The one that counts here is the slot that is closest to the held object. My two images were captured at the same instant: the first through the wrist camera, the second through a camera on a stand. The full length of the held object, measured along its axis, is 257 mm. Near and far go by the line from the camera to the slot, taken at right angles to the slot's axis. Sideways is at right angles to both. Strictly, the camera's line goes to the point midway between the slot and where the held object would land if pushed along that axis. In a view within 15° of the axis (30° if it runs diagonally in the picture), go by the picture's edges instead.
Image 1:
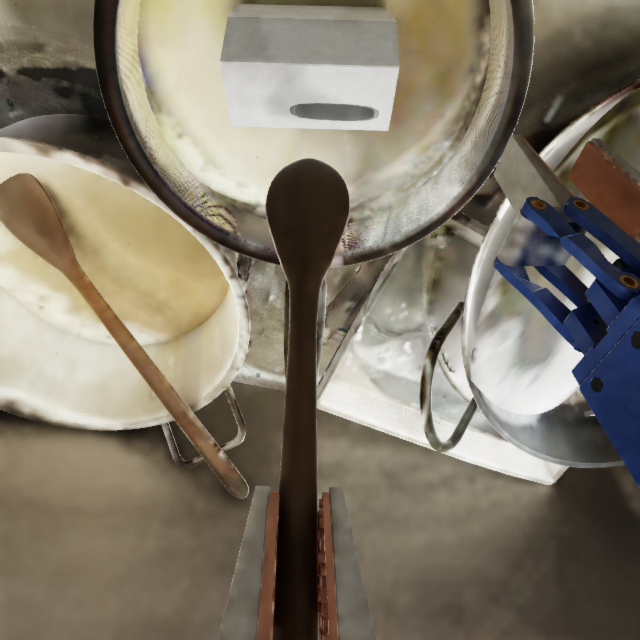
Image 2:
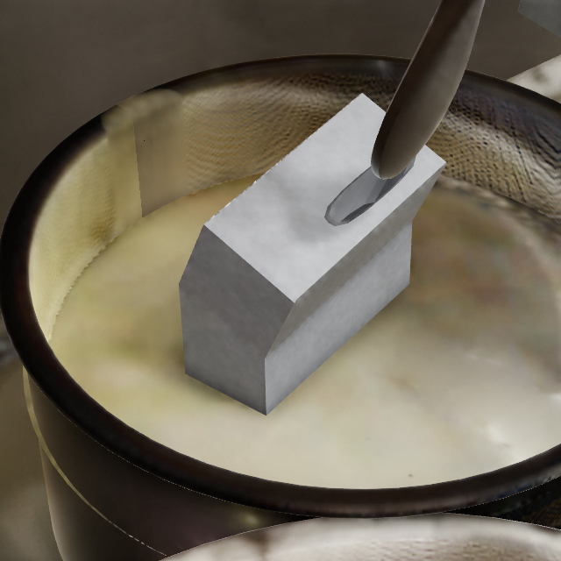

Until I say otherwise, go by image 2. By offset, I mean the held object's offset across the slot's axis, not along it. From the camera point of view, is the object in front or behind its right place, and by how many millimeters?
In front, 13 mm

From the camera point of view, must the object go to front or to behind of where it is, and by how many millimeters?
To behind, 13 mm

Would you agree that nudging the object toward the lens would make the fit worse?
Yes

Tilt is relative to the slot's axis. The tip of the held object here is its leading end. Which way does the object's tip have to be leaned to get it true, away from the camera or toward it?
Away

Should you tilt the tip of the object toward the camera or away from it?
away

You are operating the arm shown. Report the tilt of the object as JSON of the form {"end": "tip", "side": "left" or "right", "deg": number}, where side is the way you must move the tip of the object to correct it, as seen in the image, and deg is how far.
{"end": "tip", "side": "left", "deg": 4}
